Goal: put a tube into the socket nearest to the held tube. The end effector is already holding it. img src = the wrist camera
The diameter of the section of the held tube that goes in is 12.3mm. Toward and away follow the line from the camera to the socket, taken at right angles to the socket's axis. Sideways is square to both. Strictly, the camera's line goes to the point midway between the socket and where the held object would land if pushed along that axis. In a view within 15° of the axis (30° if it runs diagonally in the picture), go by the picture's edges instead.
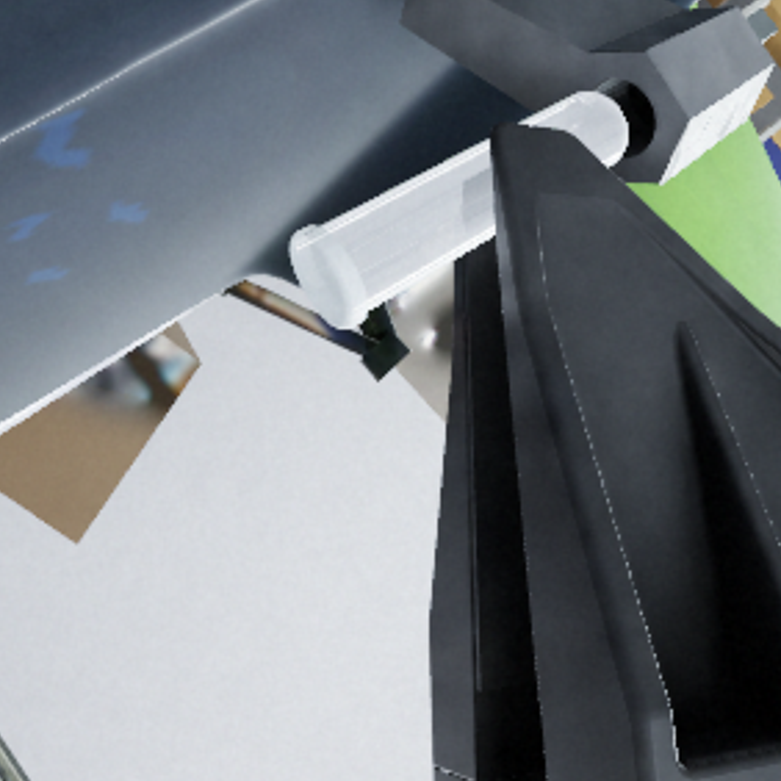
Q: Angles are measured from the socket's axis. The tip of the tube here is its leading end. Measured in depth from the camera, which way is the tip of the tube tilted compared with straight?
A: Toward the camera
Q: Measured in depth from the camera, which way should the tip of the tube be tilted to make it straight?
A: Away from the camera
